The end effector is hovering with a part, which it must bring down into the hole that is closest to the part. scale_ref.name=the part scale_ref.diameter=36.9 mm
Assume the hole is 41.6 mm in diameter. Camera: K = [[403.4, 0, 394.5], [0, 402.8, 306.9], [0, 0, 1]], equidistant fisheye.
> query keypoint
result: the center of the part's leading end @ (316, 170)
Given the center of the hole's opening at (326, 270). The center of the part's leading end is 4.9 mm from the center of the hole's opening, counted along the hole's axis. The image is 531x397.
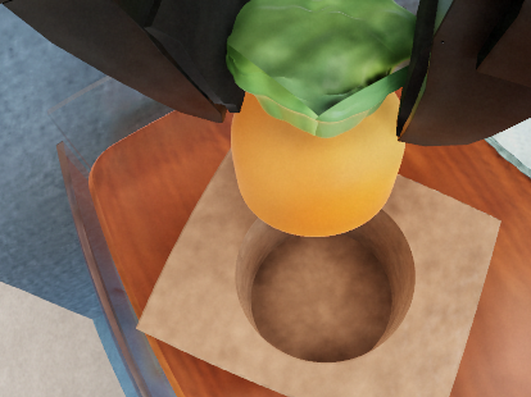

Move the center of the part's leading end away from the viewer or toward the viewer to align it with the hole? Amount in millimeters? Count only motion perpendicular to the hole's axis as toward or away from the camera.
toward, 23.0 mm
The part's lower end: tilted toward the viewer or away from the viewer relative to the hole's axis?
toward
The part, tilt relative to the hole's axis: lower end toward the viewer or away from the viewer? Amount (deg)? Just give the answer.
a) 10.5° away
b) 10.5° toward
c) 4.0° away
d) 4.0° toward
d
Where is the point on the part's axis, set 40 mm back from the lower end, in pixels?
(328, 30)
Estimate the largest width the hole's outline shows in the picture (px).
180 px
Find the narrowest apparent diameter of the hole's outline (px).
172 px
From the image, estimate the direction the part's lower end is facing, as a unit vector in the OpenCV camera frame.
[-0.20, 0.27, 0.94]
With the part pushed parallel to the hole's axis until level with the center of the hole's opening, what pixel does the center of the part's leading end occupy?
(315, 180)
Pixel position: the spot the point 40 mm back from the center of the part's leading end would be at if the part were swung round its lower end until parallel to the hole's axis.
(328, 40)
